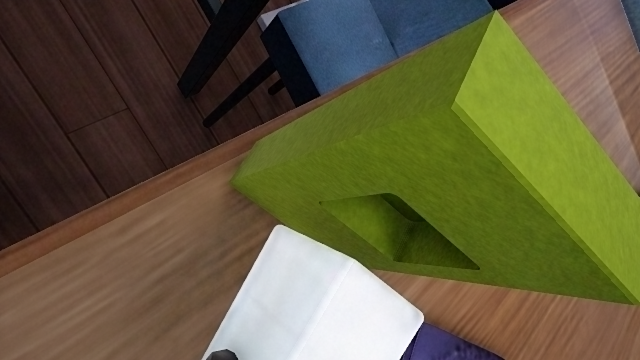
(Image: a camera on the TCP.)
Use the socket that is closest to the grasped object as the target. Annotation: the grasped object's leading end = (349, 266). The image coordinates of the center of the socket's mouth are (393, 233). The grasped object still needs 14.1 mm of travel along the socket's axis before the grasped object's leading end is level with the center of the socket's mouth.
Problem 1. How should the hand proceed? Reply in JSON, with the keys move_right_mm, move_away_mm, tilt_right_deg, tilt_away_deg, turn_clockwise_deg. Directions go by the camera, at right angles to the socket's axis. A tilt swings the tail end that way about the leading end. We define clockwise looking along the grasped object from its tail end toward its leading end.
{"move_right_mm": 6.8, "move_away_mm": 0.3, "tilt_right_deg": 4, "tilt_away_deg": -8, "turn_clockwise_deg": -14}
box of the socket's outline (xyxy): [316, 192, 484, 270]
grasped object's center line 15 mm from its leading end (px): (319, 316)
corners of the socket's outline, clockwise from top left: (316, 202), (393, 192), (484, 270), (392, 261)
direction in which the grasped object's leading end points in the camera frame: [0.53, -0.81, 0.24]
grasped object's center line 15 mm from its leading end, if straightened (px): (323, 319)
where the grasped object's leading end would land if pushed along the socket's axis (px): (371, 222)
